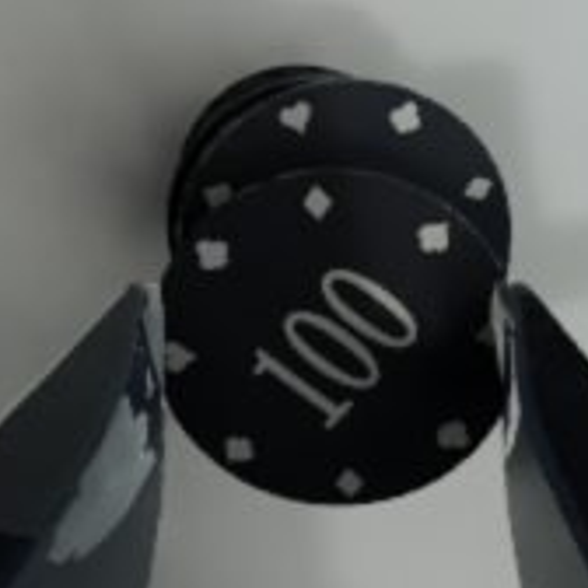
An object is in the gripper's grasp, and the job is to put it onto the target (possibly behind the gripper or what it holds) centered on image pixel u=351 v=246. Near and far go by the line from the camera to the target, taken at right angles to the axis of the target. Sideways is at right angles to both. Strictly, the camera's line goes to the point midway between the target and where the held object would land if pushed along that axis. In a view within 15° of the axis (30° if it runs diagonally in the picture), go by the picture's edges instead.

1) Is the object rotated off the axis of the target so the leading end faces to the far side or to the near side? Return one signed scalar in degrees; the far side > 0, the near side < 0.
8
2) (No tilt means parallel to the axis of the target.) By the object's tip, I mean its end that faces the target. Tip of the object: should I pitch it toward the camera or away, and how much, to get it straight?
Toward, 8°
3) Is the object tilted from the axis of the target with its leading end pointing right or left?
right
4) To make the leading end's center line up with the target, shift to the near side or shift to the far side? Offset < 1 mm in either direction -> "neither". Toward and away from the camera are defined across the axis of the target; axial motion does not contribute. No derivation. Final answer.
near side
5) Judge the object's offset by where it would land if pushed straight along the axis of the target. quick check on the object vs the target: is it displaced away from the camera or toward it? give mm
away from the camera, 5.4 mm
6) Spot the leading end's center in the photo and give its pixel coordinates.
(335, 340)
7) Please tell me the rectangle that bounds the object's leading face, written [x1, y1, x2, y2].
[157, 169, 516, 493]
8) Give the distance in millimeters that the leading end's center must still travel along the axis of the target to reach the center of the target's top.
8.4 mm
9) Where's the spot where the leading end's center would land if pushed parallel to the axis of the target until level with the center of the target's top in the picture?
(321, 315)
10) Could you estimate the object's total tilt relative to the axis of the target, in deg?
14 degrees
